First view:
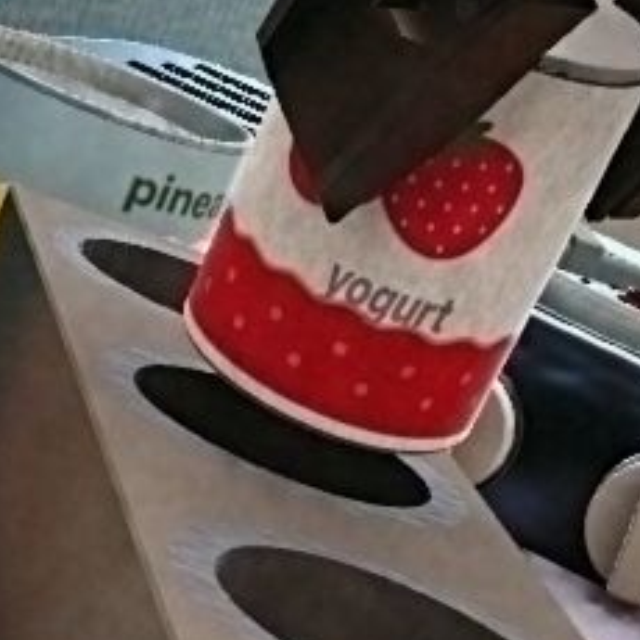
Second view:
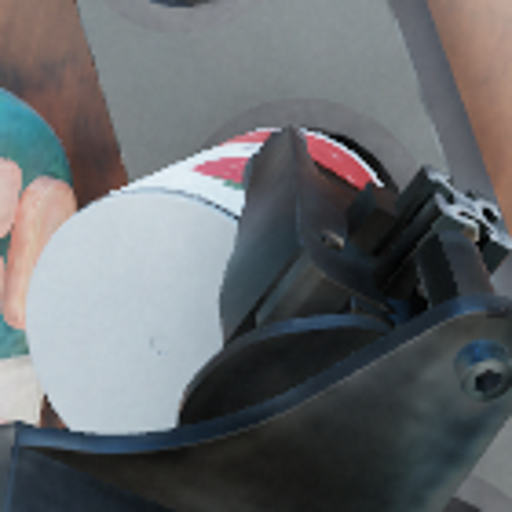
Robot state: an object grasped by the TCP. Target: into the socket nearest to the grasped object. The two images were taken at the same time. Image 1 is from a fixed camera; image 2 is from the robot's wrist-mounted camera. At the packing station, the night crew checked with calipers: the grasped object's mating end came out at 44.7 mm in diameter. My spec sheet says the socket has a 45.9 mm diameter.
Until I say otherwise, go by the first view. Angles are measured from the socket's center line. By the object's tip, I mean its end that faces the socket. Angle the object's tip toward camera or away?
toward
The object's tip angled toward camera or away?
away
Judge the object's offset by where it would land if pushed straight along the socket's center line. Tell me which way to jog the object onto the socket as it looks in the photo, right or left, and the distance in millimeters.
Left, 2.0 millimeters
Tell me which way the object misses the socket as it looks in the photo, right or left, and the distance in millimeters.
Right, 2.0 millimeters
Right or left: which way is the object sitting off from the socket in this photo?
right
